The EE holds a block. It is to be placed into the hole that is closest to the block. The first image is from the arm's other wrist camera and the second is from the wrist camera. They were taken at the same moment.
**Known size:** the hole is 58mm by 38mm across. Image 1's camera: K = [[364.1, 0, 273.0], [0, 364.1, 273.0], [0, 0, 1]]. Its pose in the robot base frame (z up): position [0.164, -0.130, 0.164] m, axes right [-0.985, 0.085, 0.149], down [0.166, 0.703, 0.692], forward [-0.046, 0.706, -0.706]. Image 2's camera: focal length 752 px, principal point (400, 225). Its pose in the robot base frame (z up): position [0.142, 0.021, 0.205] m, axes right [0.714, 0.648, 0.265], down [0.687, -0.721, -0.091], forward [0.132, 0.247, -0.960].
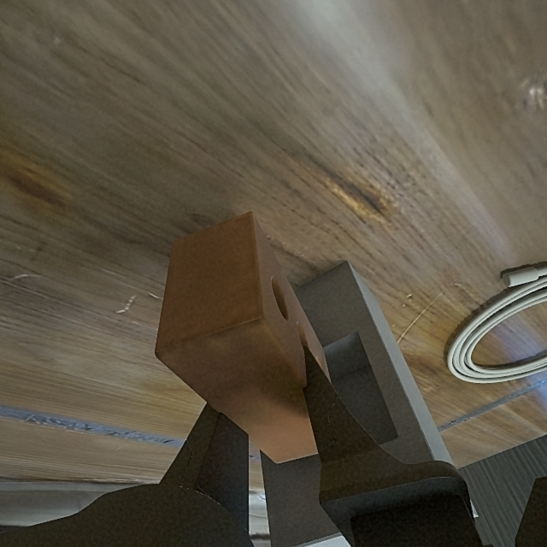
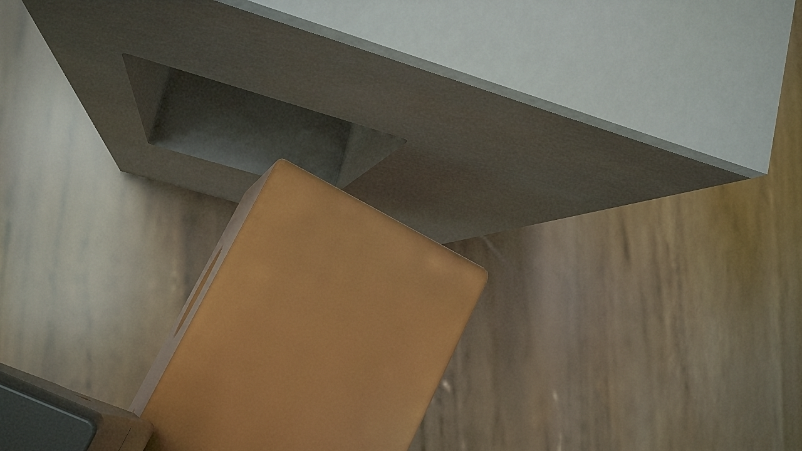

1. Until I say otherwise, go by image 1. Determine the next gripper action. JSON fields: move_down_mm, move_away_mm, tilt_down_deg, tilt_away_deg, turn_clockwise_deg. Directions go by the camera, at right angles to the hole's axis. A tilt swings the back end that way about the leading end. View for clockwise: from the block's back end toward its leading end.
{"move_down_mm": -14.8, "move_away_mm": -11.6, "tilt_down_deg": 11, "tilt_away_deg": 6, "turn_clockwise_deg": -2}
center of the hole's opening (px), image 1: (341, 392)
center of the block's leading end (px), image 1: (301, 401)
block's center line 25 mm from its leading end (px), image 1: (285, 378)
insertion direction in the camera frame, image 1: [0.55, 0.54, 0.64]
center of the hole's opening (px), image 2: (254, 142)
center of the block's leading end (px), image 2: (349, 222)
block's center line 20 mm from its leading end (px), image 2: (295, 329)
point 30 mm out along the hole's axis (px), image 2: (205, 319)
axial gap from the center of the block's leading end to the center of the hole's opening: 0.0088 m
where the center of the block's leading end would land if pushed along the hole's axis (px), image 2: (361, 173)
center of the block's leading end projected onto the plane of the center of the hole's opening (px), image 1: (310, 406)
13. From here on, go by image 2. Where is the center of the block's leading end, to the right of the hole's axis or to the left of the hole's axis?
right
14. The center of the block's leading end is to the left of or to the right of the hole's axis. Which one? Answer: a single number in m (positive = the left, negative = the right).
-0.0187
